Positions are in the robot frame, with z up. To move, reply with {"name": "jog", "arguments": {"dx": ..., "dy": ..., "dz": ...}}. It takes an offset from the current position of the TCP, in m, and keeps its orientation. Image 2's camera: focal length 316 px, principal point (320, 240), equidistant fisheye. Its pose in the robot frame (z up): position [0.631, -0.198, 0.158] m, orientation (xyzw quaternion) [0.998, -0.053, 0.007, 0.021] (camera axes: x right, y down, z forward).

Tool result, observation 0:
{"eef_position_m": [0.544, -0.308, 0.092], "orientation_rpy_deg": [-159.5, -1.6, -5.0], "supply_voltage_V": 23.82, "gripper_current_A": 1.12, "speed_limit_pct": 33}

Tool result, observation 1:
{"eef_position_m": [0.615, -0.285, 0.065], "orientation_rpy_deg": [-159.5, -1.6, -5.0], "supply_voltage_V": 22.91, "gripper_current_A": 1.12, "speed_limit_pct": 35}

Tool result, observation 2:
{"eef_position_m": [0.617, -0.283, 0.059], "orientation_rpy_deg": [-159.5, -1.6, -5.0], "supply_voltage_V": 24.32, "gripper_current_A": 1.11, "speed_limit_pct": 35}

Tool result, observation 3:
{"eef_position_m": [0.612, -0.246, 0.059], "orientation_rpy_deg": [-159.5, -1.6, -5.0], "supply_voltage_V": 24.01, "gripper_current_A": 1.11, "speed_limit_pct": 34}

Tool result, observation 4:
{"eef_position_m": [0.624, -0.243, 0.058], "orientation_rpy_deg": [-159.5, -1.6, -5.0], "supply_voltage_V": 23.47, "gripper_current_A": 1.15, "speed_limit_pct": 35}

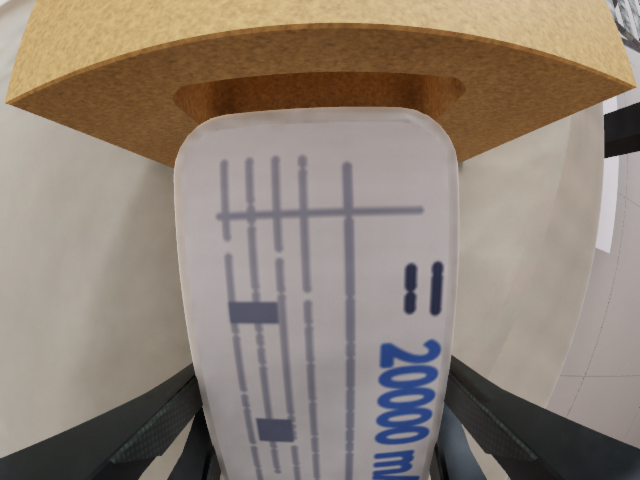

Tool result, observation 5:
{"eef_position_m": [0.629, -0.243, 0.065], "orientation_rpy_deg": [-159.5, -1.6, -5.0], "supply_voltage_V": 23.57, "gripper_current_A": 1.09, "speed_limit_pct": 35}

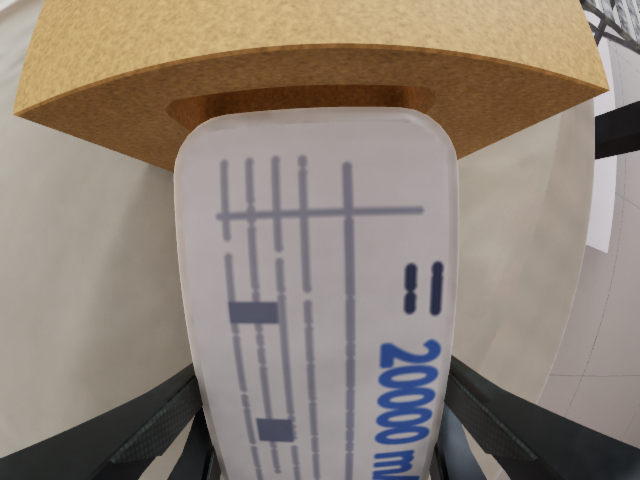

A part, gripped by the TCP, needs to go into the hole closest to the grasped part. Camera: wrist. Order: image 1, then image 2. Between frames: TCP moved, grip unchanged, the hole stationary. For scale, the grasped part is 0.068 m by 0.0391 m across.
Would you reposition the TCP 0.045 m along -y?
{"name": "jog", "arguments": {"dx": 0.000, "dy": -0.045, "dz": 0.000}}
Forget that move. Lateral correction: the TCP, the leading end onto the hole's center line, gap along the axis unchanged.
{"name": "jog", "arguments": {"dx": -0.003, "dy": 0.000, "dz": -0.003}}
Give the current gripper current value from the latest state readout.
1.09 A
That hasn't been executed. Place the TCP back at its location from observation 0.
{"name": "jog", "arguments": {"dx": -0.085, "dy": -0.065, "dz": 0.027}}
